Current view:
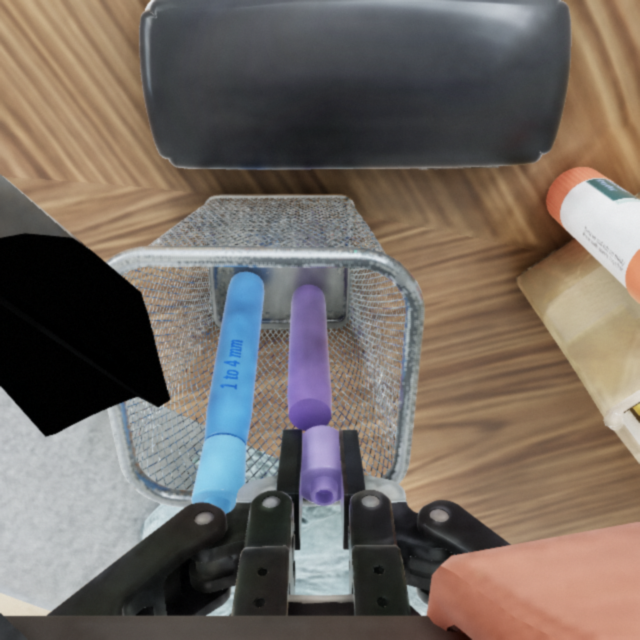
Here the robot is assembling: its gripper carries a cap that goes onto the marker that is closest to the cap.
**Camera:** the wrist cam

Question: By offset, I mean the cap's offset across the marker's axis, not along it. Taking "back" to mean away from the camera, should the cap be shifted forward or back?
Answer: forward
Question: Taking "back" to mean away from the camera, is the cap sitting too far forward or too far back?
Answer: too far back
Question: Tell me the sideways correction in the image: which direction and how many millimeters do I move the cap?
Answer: Left, 4 mm
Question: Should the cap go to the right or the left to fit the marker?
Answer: It should go to the left.
